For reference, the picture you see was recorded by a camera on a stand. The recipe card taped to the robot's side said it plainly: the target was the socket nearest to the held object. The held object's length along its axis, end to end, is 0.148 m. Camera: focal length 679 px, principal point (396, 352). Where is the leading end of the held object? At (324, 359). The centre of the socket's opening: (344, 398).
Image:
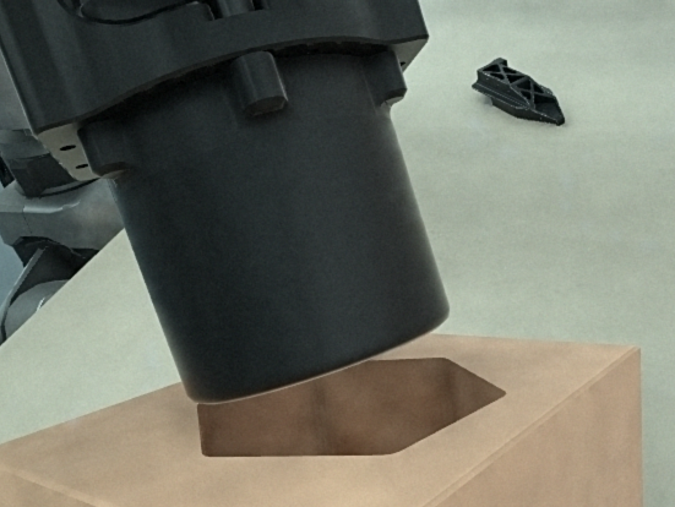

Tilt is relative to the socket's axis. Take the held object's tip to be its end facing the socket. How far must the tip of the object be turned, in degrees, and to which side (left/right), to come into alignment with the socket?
11 degrees, left
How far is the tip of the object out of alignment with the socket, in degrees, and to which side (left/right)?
11 degrees, right
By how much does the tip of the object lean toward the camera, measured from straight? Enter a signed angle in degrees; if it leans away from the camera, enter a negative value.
8°
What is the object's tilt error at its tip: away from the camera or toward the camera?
The tip is off by 8° toward the camera.
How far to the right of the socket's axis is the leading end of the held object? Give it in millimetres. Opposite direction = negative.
-3
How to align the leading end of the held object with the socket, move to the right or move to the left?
Right
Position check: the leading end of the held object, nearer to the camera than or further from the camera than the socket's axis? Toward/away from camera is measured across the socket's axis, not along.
Nearer
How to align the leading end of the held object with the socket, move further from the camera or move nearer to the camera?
Further
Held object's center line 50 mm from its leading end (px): (231, 86)
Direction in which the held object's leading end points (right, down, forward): [0.31, 0.94, 0.13]
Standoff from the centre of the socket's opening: 9 mm
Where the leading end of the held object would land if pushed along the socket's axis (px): (330, 404)
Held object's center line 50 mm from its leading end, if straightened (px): (284, 66)
